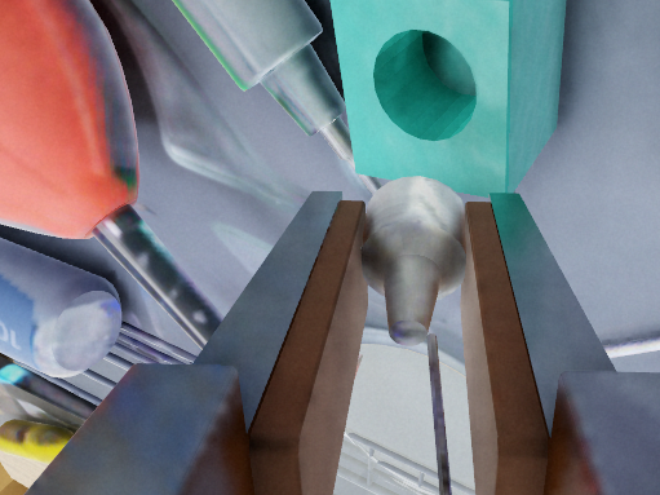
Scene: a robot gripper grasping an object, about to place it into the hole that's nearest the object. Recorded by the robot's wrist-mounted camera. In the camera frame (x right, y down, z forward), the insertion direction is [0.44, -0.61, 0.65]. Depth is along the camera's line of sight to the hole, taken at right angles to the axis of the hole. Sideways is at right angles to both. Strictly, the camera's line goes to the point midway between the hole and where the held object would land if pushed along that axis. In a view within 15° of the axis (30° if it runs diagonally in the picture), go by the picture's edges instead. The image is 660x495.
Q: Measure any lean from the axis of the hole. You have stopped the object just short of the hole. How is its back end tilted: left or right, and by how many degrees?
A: Right, 20°
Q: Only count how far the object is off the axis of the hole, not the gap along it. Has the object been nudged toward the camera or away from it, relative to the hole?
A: Away from it
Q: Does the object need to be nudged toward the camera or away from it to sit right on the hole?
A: Toward it
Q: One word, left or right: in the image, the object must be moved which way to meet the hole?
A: left
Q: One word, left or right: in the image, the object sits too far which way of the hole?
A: right
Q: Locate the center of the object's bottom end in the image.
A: (416, 218)
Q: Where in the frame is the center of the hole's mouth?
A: (423, 88)
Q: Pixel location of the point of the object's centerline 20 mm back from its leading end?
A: (408, 334)
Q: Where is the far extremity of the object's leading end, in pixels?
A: (389, 250)
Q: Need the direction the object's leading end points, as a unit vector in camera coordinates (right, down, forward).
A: [0.06, -0.71, 0.70]
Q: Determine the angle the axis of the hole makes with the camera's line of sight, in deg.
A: 34
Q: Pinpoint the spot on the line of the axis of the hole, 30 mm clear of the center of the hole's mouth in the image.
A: (310, 193)
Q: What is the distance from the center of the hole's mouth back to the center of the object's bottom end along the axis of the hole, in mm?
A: 19.3
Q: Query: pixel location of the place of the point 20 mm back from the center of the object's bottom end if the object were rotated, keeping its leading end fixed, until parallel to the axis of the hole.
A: (336, 317)
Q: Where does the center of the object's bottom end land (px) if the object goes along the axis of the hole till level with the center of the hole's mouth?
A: (472, 149)
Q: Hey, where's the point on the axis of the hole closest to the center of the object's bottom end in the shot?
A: (357, 150)
